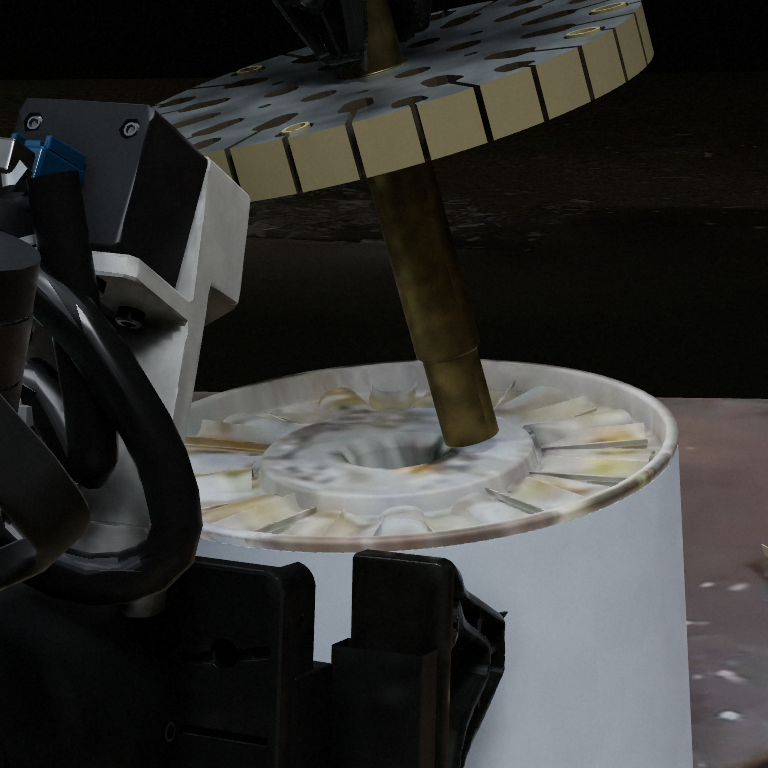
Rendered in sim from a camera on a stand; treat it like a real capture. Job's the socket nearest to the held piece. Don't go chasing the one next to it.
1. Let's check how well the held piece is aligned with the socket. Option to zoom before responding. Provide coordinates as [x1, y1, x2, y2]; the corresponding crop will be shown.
[250, 160, 660, 570]
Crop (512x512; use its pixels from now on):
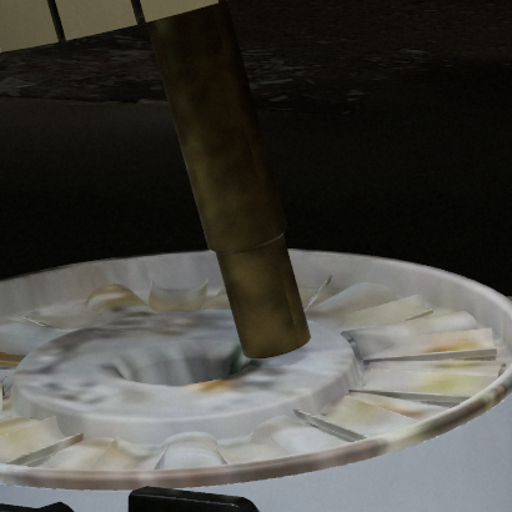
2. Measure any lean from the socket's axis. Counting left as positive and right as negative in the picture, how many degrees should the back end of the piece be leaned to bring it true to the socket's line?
-11°
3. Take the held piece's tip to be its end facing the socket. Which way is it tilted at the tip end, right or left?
right
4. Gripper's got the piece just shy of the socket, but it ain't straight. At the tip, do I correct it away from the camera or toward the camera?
Away
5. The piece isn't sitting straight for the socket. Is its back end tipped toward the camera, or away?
Away
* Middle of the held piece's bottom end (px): (277, 346)
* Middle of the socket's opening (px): (183, 361)
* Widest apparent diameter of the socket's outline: 134 px
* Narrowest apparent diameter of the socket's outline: 42 px
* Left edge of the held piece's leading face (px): (243, 355)
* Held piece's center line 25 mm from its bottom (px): (243, 221)
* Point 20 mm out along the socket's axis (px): (175, 260)
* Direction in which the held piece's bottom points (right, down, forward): [0.26, 0.93, 0.25]
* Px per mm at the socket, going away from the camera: 1.7
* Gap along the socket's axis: 2.2 mm
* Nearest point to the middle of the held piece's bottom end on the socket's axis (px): (182, 350)
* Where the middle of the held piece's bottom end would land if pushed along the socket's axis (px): (278, 357)
